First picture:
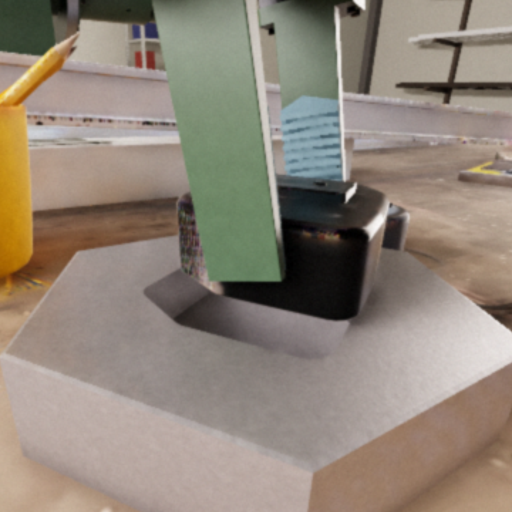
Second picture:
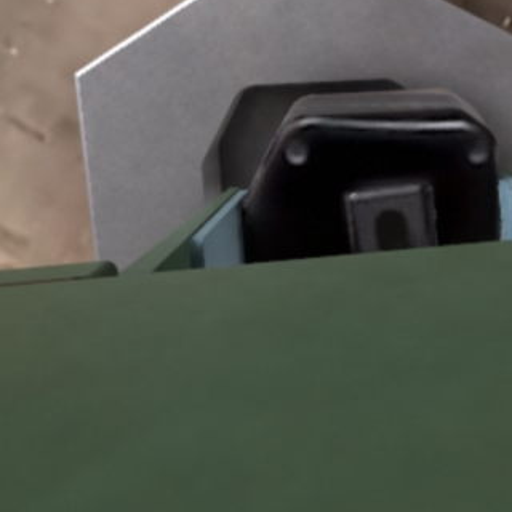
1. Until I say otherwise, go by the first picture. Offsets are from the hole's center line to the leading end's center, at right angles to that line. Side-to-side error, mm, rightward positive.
8.9 mm
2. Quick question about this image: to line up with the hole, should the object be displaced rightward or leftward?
It should be displaced leftward.
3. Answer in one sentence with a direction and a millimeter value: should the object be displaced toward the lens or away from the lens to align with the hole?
It should be displaced 16.1 mm toward the lens.
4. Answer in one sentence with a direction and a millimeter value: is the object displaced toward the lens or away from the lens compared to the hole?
It is displaced 16.1 mm away from the lens.
